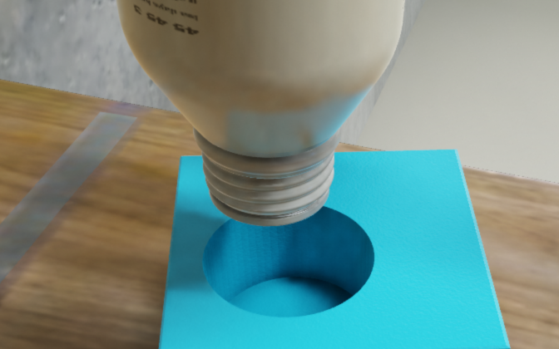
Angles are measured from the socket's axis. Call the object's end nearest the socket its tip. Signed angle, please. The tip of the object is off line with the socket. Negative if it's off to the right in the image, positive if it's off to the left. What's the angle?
2°
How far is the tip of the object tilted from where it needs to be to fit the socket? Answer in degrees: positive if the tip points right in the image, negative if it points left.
-2°
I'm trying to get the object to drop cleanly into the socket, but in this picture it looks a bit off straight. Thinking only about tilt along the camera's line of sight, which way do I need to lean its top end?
Toward the camera
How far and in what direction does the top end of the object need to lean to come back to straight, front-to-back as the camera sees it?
2° toward the camera
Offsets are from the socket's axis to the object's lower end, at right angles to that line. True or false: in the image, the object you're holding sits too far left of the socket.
True
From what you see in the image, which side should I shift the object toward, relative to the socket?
The right
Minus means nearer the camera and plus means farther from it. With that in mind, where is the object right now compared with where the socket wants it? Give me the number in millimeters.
-1 mm
